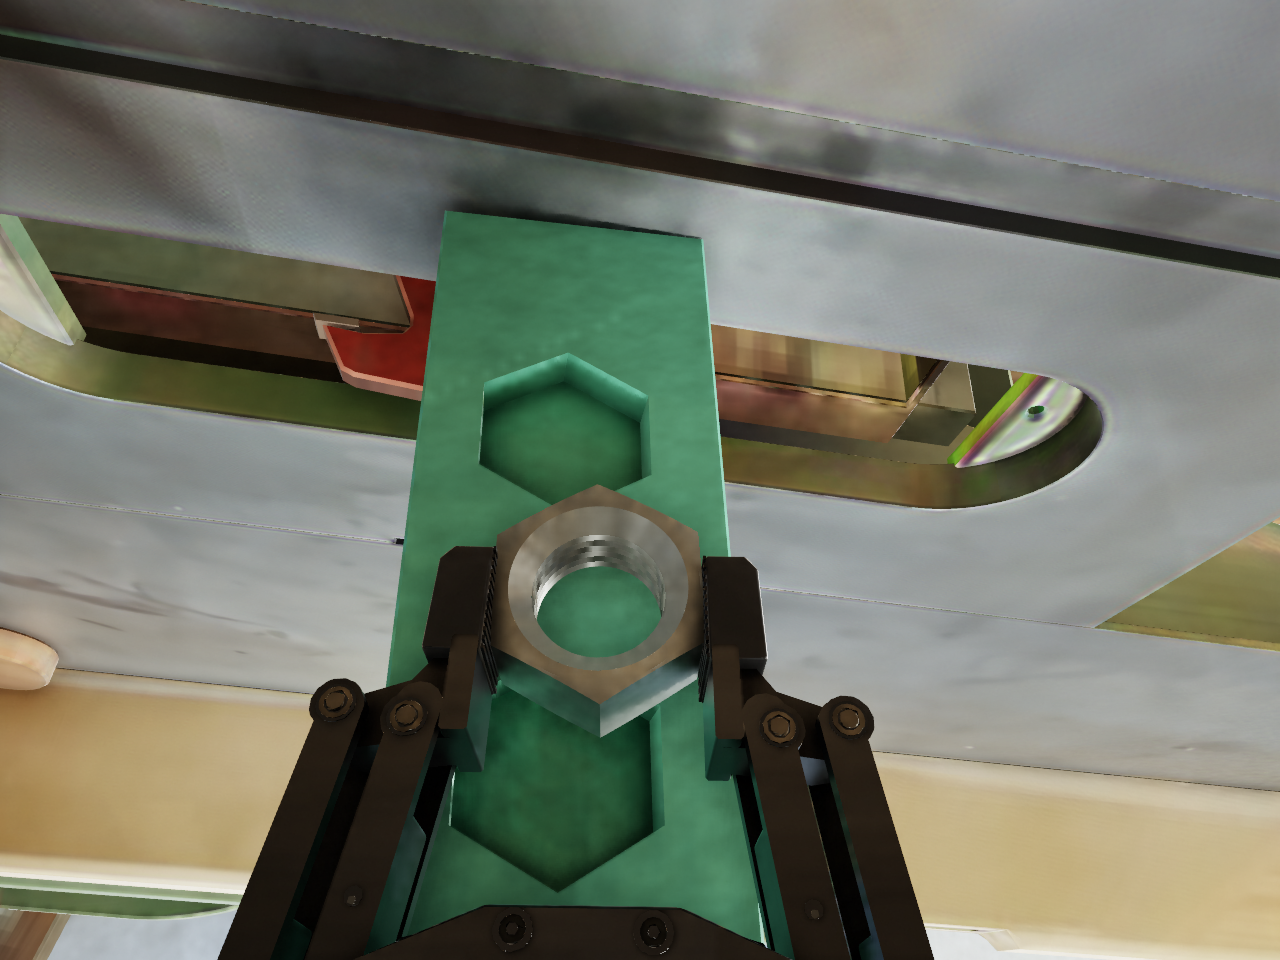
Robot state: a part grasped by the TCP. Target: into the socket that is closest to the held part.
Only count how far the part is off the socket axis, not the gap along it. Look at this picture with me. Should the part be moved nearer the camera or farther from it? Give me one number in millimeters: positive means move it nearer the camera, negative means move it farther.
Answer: +19.3 mm
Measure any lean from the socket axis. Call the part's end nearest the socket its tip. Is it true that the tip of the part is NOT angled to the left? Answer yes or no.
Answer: yes
